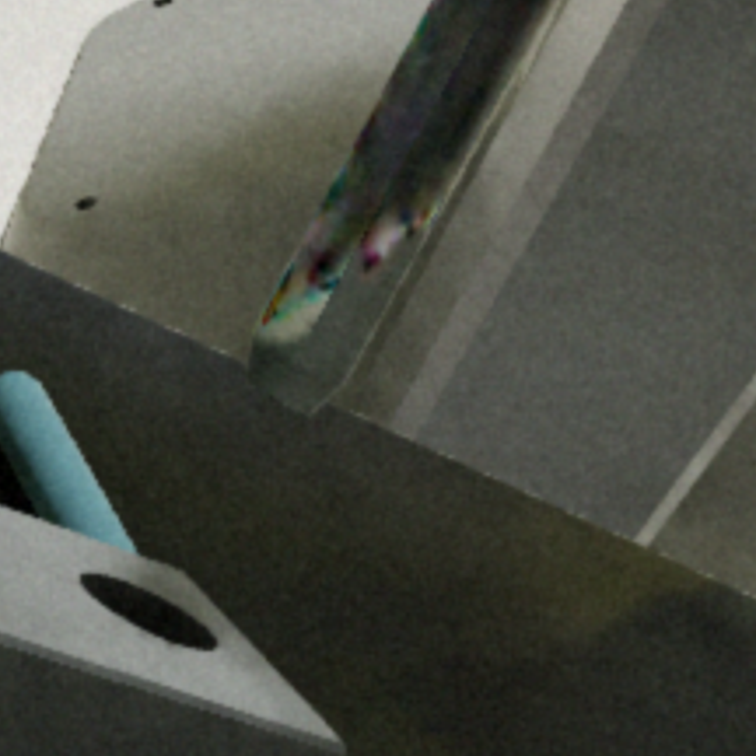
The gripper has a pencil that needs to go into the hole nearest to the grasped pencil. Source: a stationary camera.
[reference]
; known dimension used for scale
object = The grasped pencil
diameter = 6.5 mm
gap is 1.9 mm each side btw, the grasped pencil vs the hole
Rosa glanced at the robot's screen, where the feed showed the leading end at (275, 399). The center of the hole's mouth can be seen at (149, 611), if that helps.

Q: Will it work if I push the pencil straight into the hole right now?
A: Not yet. Tilt the pencil's back end 8 degrees nearer to the camera, pivoting on its leading end. Shift the pencil 5.0 mm further from the camera. Then push it straight in.
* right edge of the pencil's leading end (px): (315, 421)
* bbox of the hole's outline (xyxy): [79, 572, 218, 651]
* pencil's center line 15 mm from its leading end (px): (398, 175)
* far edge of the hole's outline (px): (157, 595)
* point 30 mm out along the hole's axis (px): (363, 186)
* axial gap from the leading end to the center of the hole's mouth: 16.7 mm
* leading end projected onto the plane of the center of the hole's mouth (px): (155, 635)
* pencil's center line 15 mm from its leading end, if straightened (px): (392, 169)
